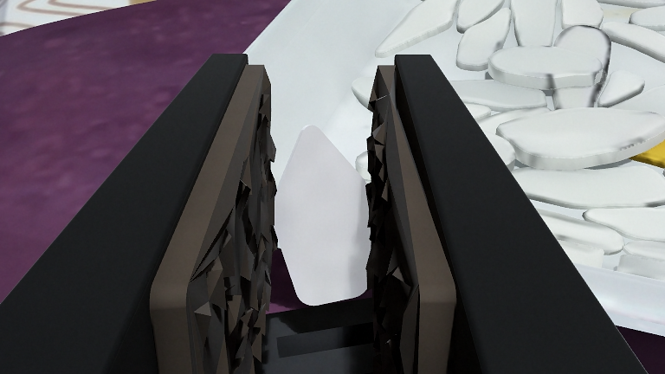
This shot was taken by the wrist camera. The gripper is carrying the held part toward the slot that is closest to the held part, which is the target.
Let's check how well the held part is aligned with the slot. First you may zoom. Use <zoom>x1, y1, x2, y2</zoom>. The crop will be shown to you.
<zoom>100, 44, 430, 374</zoom>
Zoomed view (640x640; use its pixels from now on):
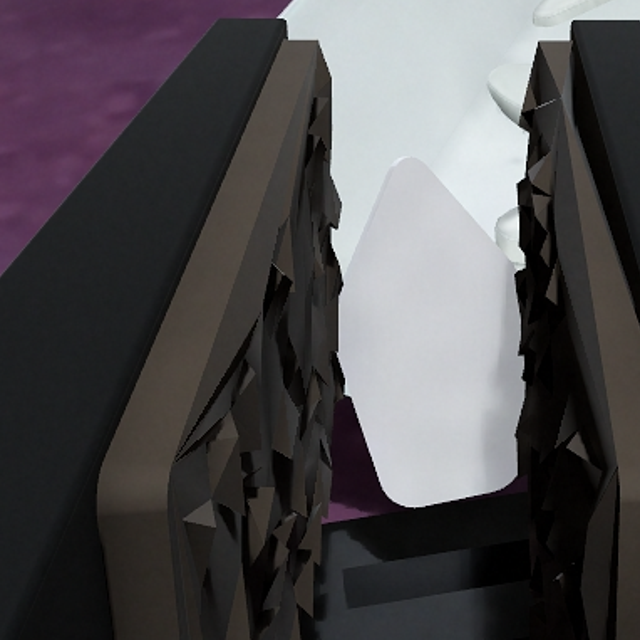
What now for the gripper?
Tilt the held part's back end 6 degrees toward the viewer, pivoting on its leading end. Then push it straight in.
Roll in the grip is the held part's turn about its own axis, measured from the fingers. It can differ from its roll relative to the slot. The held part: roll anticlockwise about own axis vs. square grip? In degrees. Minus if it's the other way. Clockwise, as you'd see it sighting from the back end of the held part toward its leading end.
8
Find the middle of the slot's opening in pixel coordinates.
(453, 570)
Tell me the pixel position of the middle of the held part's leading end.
(450, 493)
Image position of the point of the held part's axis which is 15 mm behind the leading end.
(422, 258)
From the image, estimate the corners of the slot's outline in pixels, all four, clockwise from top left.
(342, 569), (553, 535), (571, 572), (345, 609)
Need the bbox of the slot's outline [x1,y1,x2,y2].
[342, 535, 571, 609]
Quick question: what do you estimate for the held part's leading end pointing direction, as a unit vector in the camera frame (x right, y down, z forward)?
[0.12, 0.99, 0.10]
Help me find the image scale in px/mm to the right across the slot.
15.7
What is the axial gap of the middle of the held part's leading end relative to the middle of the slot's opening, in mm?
5.0 mm
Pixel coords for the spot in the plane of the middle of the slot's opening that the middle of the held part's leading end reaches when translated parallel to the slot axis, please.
(460, 566)
